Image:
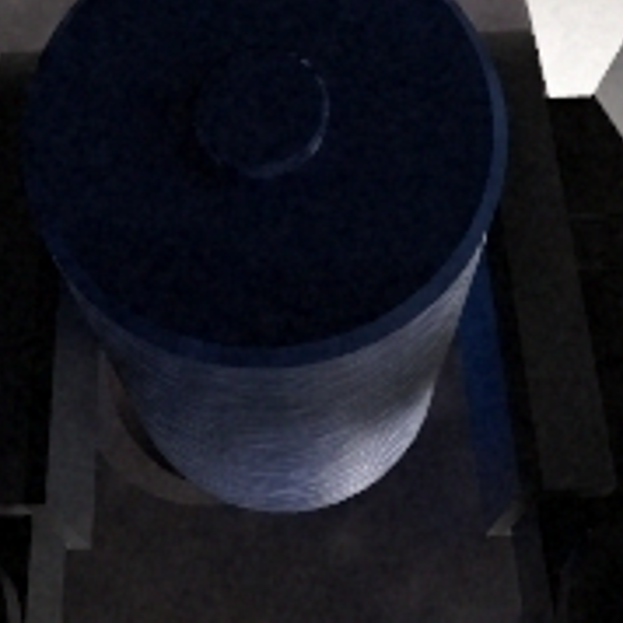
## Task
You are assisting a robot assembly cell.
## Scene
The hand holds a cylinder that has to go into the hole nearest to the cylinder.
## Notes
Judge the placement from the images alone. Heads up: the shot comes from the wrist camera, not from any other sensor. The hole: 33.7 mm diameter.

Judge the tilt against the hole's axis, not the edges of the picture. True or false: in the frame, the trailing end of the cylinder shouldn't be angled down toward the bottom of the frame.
False
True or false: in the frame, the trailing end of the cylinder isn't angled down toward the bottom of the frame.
True
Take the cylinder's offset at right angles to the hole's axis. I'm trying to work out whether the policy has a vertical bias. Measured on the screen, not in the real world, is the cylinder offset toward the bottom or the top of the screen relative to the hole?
Top
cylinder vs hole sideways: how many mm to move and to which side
13 mm, left
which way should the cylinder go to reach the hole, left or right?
left
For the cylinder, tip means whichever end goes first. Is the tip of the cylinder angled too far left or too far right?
Too far left
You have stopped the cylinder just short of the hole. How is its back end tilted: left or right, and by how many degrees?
Right, 6°
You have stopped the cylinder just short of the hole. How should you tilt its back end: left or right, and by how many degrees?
Left, 6°
